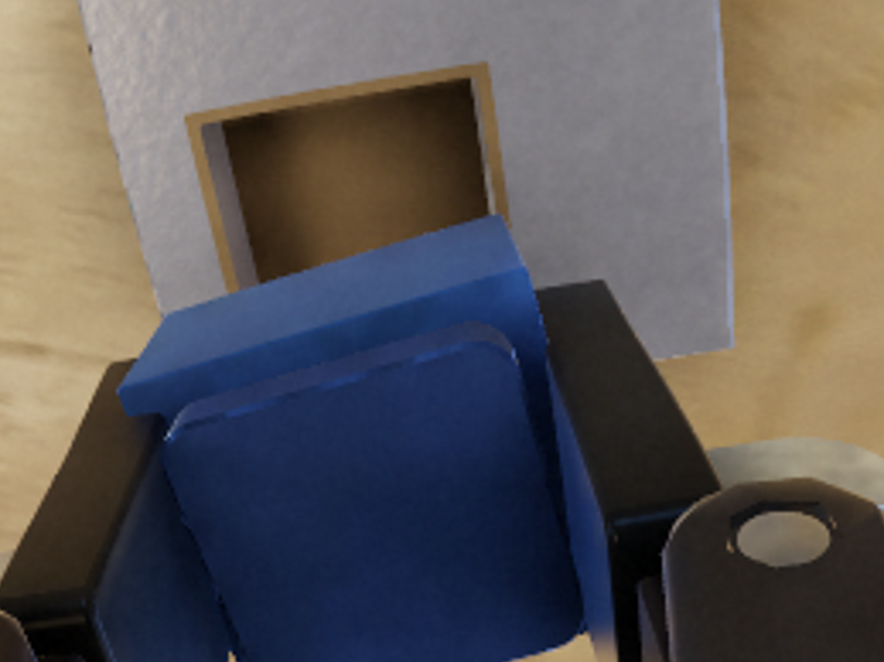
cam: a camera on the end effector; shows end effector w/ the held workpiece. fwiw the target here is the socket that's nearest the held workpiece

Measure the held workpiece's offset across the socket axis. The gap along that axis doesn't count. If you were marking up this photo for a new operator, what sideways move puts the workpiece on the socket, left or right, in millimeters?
Left, 2 mm

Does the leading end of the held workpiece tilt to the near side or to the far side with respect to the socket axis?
far side

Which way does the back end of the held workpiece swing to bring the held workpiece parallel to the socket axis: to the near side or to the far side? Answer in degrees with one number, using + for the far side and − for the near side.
9

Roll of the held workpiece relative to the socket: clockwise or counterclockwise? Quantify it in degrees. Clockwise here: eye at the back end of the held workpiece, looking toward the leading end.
counterclockwise, 7 degrees

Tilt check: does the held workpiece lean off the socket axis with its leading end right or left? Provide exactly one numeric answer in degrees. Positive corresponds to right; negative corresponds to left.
1

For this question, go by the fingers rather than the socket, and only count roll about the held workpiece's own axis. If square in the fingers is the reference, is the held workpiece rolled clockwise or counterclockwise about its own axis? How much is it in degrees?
counterclockwise, 7 degrees

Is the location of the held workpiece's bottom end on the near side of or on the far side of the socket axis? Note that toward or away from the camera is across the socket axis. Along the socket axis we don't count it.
far side

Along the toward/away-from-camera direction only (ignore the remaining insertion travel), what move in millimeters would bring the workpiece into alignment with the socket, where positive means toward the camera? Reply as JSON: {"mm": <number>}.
{"mm": 4}

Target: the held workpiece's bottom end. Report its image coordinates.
(382, 420)

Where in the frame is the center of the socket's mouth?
(361, 228)

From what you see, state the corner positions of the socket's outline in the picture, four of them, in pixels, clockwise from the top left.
(198, 125), (477, 76), (511, 326), (259, 367)

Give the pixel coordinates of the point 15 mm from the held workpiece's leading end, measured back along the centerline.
(381, 492)

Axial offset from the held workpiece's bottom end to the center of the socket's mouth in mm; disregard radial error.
38 mm

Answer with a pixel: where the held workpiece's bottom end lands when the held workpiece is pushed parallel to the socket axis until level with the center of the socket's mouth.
(377, 259)
